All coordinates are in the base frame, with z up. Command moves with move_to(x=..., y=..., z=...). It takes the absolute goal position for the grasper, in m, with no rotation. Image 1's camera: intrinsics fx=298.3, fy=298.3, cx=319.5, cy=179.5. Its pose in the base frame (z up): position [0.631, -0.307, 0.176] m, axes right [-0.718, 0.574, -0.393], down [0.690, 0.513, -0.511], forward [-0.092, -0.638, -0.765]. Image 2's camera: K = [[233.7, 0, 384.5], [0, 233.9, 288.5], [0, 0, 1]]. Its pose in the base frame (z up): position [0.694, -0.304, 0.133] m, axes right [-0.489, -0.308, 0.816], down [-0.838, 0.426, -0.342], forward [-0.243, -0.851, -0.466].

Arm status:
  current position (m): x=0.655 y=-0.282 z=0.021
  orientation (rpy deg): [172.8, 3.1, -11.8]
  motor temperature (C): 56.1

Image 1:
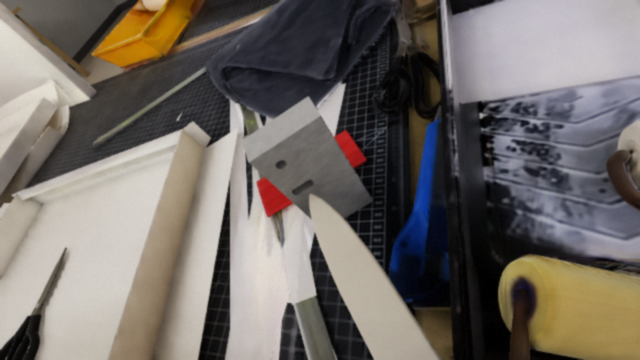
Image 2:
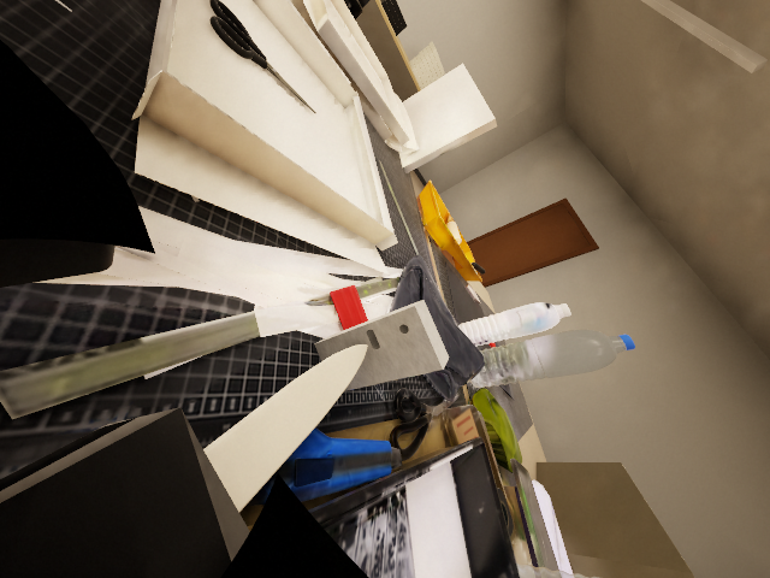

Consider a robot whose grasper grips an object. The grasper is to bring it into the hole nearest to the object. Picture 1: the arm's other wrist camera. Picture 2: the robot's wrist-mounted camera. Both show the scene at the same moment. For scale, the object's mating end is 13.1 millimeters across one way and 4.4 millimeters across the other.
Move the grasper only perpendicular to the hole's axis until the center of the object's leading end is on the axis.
move_to(x=0.657, y=-0.283, z=0.026)
